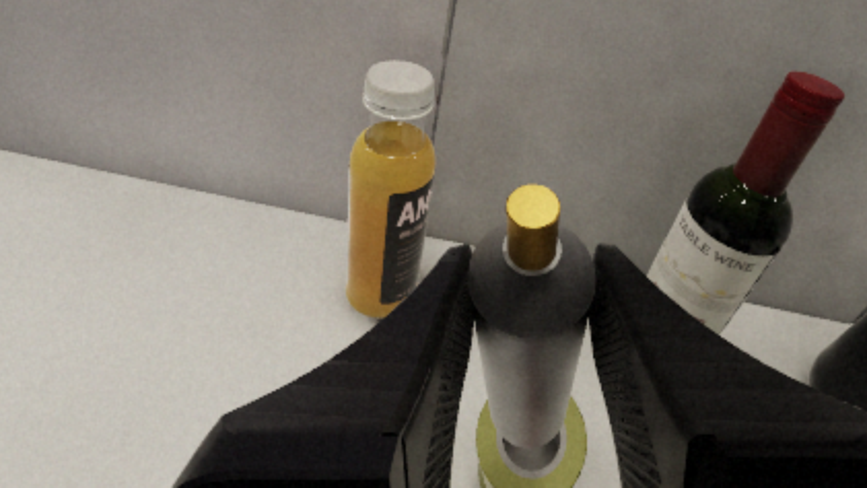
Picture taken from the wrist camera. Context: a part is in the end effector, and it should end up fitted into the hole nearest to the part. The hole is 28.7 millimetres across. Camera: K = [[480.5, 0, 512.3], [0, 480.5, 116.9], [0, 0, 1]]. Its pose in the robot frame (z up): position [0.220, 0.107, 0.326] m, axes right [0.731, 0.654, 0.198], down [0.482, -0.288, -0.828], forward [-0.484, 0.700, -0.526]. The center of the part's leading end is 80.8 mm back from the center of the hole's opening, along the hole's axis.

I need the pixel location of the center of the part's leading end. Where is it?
(527, 403)

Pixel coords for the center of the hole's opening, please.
(531, 435)

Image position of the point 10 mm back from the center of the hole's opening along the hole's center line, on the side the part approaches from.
(531, 430)

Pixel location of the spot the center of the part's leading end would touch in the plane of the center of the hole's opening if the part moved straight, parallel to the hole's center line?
(524, 451)

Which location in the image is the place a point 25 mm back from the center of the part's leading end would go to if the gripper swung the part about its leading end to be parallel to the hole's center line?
(529, 381)

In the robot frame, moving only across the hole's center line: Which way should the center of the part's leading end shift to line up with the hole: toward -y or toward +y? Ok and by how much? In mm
+y, 6.9 mm

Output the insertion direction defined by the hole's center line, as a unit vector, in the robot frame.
[0.00, 0.29, -0.96]

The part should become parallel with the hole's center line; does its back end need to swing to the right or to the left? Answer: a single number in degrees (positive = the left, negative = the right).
-1

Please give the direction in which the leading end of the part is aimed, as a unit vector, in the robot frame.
[0.01, 0.30, -0.95]

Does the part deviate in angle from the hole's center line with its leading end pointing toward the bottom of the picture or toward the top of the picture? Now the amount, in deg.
0°

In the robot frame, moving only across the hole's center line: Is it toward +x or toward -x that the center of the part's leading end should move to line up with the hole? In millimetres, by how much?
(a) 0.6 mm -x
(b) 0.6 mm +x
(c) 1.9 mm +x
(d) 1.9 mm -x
d

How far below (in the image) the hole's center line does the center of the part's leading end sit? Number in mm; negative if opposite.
6.6

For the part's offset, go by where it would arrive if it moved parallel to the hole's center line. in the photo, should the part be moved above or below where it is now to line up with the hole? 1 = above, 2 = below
1
